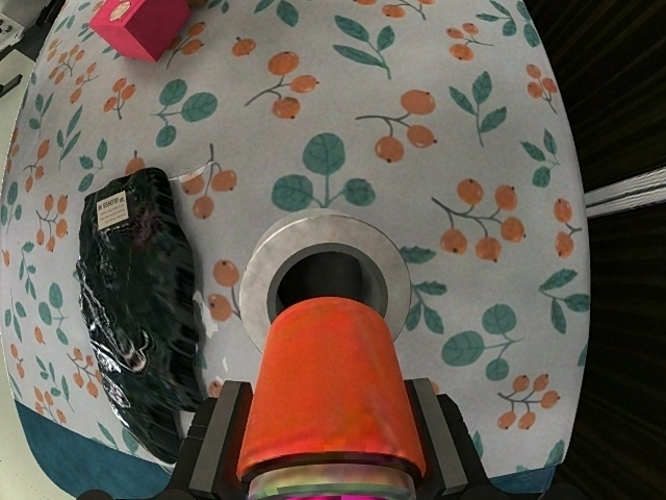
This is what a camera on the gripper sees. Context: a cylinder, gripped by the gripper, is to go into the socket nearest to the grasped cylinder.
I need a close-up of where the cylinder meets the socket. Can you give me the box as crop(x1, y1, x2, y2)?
crop(120, 150, 470, 500)
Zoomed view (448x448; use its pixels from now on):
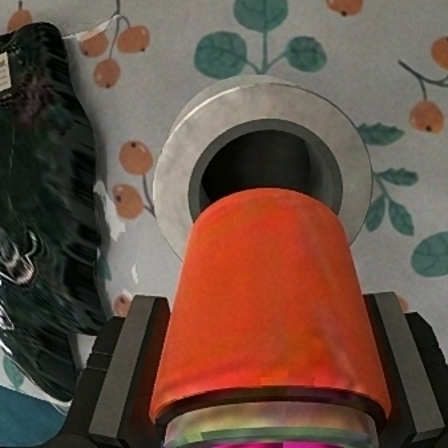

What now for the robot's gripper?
Swing the cylinder's tail end 12° right and 11° toward the camera, pivoting on its leading end. Shift the cylinder 0.56 cm right and 0.16 cm toward the camera. Then guide it straight in.

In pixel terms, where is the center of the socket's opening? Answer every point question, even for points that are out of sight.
x=267, y=198

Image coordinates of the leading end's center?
x=267, y=252

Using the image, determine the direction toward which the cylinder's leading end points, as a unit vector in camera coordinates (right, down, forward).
[-0.03, -0.43, 0.90]

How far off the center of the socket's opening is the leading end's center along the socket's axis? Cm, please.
3.20 cm

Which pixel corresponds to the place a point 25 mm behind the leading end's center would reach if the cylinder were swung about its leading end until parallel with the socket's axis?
x=285, y=307

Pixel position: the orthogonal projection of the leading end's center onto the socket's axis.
x=285, y=241

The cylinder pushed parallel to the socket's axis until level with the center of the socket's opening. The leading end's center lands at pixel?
x=253, y=207

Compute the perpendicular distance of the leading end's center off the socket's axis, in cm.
0.58
